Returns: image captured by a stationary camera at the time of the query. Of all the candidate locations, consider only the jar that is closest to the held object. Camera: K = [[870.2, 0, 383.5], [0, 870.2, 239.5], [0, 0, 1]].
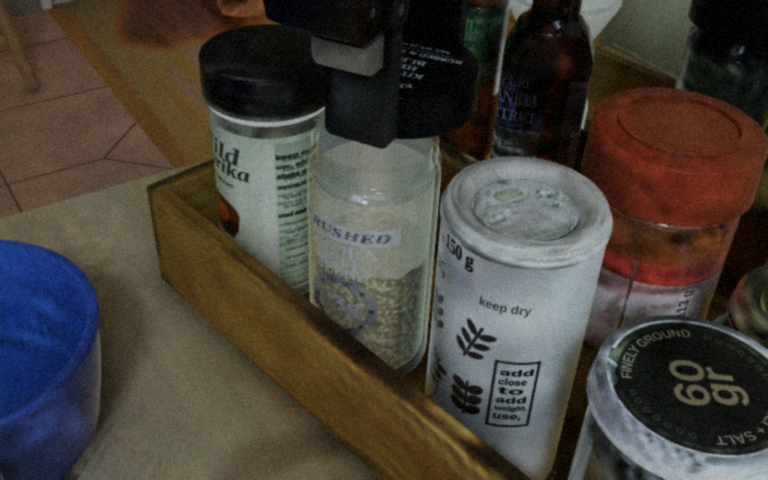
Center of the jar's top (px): (375, 137)
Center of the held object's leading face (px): (401, 100)
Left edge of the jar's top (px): (310, 134)
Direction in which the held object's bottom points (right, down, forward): [-0.04, 0.79, 0.61]
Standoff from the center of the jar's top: 16 mm
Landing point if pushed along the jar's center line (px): (399, 143)
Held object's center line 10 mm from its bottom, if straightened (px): (402, 72)

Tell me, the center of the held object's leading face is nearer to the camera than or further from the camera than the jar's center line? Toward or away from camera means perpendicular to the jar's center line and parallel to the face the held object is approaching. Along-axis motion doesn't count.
Nearer

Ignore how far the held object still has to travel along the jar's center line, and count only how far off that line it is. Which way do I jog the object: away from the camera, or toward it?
away

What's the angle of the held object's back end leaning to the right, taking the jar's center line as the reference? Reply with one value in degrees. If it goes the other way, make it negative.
0

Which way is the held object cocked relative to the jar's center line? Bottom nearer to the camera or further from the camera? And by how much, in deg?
0°

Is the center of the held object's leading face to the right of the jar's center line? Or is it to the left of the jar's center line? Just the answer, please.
Right

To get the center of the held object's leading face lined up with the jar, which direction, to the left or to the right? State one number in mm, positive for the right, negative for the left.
-8
